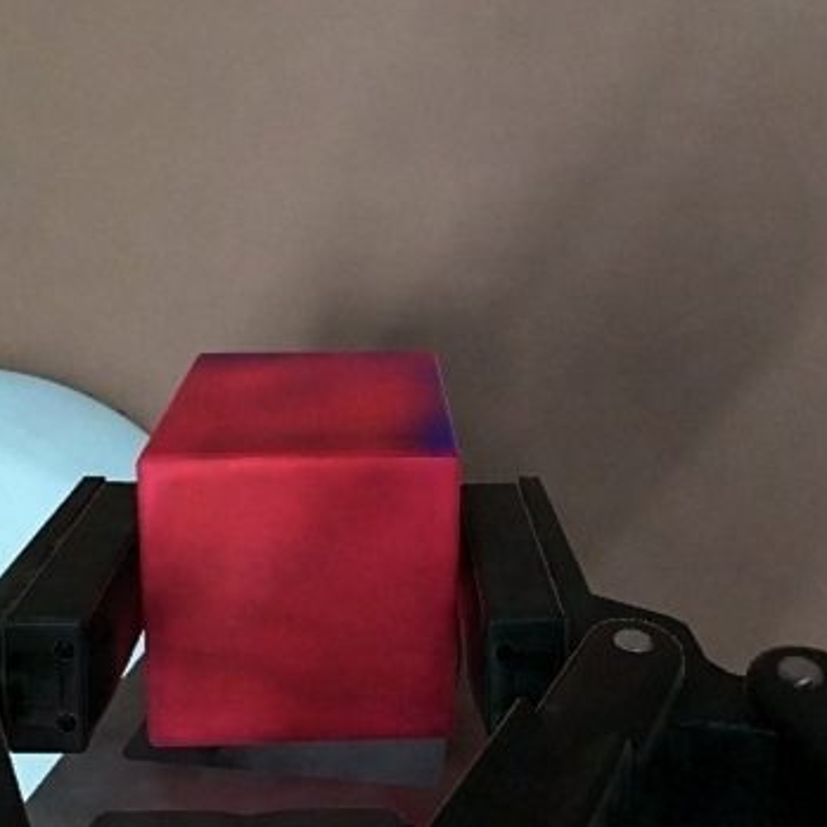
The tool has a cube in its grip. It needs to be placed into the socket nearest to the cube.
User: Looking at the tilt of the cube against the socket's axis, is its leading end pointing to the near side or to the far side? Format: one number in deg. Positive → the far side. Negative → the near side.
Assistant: 4

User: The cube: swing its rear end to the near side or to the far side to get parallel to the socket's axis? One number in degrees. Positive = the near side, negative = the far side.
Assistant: -4

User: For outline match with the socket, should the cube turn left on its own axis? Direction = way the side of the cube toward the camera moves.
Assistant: yes

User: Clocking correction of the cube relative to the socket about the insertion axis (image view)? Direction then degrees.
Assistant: CW 12 deg

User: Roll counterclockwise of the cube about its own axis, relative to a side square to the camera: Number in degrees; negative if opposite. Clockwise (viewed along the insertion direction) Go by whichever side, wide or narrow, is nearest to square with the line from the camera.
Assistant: -4

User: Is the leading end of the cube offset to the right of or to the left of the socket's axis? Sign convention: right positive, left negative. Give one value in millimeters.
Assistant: -1.0

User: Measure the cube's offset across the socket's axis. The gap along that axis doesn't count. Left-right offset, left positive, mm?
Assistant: 1.0 mm

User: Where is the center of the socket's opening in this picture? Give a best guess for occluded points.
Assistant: [318, 671]

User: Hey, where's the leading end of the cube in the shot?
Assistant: [312, 646]

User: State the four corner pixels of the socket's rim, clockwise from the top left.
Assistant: [235, 589], [471, 604], [438, 788], [117, 758]

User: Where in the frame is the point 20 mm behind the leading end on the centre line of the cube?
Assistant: [311, 548]

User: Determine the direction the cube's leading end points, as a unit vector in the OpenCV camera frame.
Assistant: [-0.01, 0.98, 0.17]

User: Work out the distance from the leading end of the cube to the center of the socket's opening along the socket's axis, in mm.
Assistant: 4.9 mm

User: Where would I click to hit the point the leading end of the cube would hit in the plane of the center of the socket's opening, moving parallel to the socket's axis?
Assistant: [312, 671]

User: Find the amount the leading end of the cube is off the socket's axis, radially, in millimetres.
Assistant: 1.0 mm
